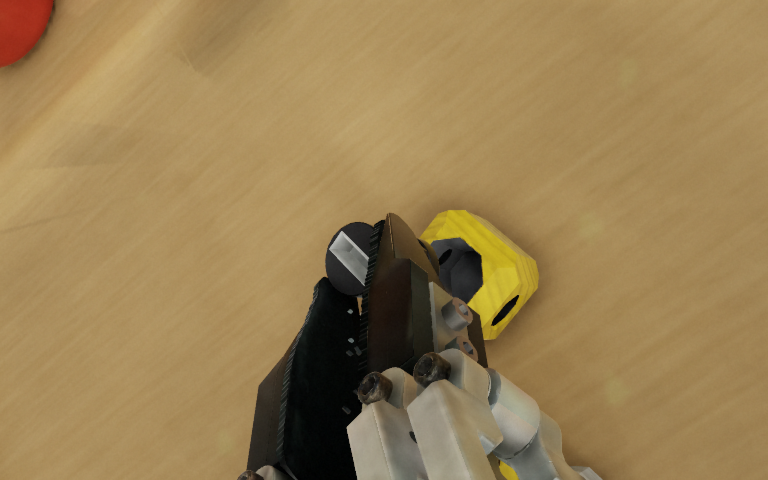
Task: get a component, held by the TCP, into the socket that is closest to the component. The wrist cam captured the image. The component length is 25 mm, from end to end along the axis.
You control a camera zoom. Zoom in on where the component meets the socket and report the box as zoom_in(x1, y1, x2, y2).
zoom_in(300, 170, 500, 370)
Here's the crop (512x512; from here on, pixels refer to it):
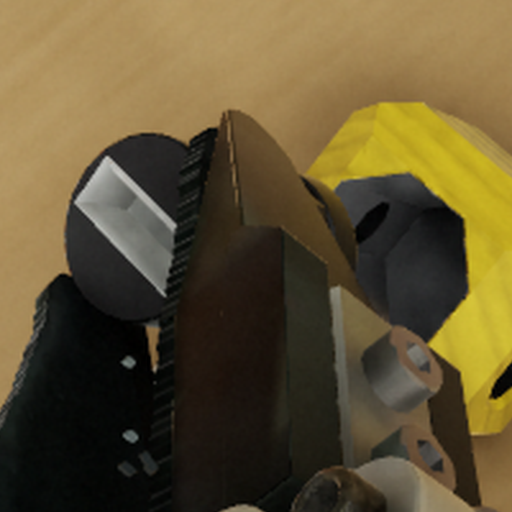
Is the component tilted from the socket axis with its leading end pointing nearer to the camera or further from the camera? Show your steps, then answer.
Leading end at (291, 260)
20 mm back along its center line: (172, 234)
If it were straight, that would be at (204, 241)
The difference has a component of 34.2 px further from the camera
At about 9.98 px/mm, that's 34.2 / 9.98 = 3.4 mm
Its tail end leans asin(3.4 / 20) = 10° that way, so its leading end points nearer to the camera
=> Nearer
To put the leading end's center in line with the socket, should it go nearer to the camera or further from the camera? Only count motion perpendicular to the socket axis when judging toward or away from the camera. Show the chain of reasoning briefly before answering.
Leading end at (291, 260), socket at (380, 263)
Gap along the axis ≈ 7.5 mm
Pushed straight in, it lands at (320, 266)
Its miss has a component of 57.1 px further from the camera
Scale that way ≈ 9.25 px/mm
Offset = 57.1 / 9.25 = 6.2 mm
=> Nearer
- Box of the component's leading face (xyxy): [222, 177, 364, 344]
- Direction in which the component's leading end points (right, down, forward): [0.57, 0.15, 0.81]
